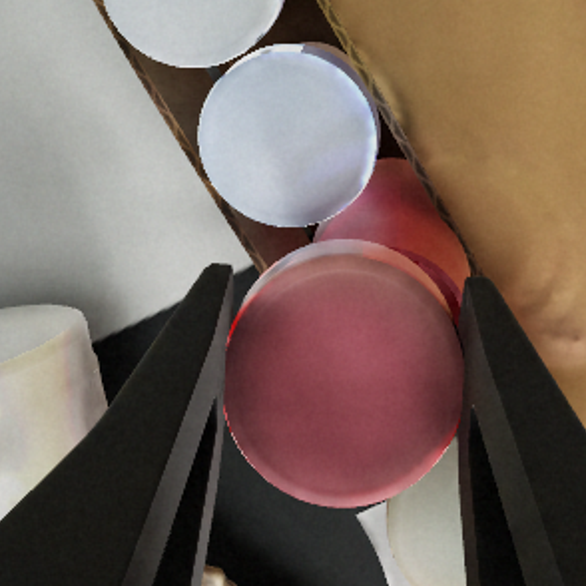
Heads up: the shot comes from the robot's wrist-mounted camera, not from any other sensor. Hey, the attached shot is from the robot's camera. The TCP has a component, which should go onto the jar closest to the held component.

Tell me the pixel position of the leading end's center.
[344, 356]

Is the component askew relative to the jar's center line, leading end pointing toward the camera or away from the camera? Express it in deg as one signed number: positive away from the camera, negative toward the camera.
9

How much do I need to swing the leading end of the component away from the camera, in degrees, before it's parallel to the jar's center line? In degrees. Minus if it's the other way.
-9

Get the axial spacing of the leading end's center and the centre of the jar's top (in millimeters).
6.6 mm

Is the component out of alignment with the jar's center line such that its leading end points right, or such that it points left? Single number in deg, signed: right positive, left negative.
-3

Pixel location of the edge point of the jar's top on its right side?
[473, 348]

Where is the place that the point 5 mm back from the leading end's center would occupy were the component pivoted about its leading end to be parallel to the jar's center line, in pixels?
[341, 375]

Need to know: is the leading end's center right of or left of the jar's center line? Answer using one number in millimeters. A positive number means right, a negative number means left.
-4.7

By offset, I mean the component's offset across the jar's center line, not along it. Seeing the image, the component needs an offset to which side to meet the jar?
The right

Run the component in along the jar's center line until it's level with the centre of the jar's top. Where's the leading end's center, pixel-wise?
[348, 333]

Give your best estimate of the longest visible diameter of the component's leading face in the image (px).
239 px

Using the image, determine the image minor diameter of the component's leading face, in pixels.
229 px

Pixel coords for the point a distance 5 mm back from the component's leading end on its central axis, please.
[344, 369]

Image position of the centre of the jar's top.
[382, 334]
